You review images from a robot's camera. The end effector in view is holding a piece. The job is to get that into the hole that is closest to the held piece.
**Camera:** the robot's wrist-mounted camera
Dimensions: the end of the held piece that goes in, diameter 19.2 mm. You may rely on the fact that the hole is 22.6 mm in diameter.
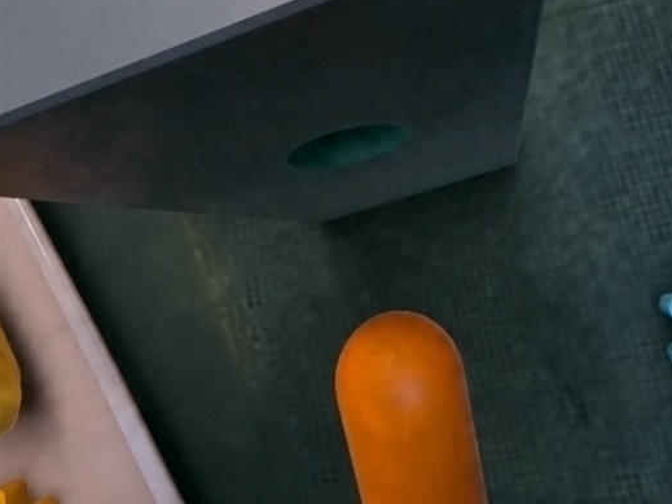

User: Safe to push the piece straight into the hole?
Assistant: No. Tilt the piece's back end 3° right and 20° closer to the camera, pivoting on its leading end. Move the piece 15.5 mm farther from the camera. Then slide it straight in.
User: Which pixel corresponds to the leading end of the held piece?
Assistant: [387, 317]
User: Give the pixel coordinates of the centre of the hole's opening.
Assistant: [347, 148]
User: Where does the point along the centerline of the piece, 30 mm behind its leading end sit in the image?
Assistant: [424, 494]
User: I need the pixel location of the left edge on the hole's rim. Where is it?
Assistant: [286, 163]
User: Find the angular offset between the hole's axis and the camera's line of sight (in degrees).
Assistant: 74°
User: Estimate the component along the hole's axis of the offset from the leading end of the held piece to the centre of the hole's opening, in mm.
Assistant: 29.8 mm
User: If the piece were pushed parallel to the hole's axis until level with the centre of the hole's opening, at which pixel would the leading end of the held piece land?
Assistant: [336, 122]
